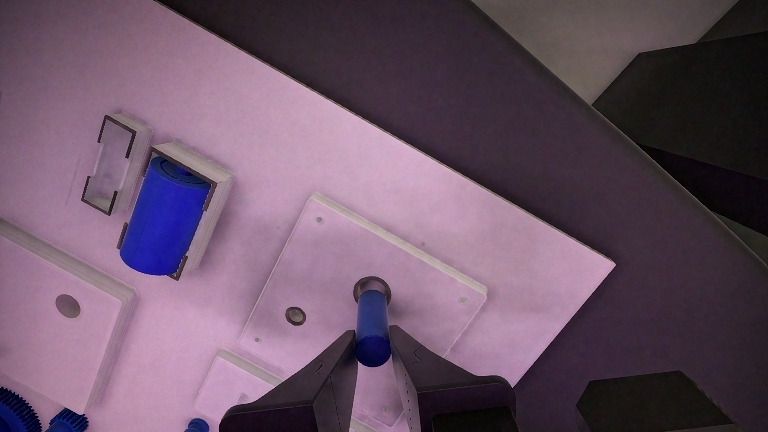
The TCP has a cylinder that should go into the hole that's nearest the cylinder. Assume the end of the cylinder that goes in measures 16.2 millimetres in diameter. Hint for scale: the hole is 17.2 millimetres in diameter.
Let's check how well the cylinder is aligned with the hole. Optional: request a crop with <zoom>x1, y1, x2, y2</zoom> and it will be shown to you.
<zoom>310, 260, 430, 380</zoom>
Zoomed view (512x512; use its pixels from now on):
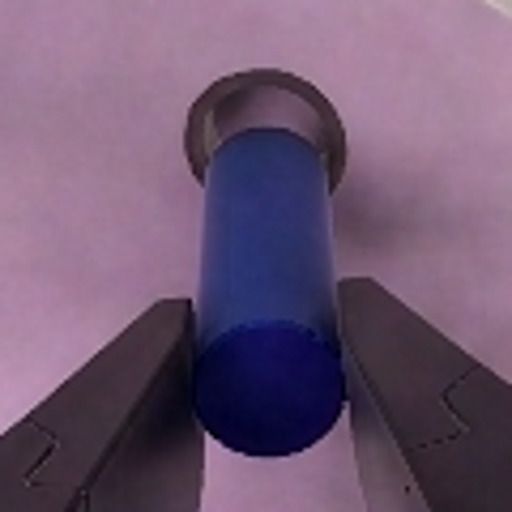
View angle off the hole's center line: 30 degrees
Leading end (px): (265, 181)
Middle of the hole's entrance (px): (265, 144)
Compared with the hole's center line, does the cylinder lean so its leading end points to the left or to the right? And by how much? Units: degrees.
Left, 8 degrees
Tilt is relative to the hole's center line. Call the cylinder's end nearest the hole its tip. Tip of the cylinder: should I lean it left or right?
Right.
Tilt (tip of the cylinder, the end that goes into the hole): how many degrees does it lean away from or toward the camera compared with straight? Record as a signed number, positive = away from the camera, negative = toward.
7°
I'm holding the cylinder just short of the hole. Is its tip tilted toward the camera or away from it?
Away from the camera.
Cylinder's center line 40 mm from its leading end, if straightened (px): (208, 364)
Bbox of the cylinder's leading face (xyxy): [204, 124, 327, 238]
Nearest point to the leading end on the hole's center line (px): (261, 155)
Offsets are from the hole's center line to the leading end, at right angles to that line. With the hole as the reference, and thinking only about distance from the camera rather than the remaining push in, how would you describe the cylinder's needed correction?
Closer to the camera
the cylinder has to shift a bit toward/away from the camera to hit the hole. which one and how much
toward, 3 mm
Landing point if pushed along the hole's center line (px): (269, 170)
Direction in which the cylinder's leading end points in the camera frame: [-0.04, -0.23, 0.97]
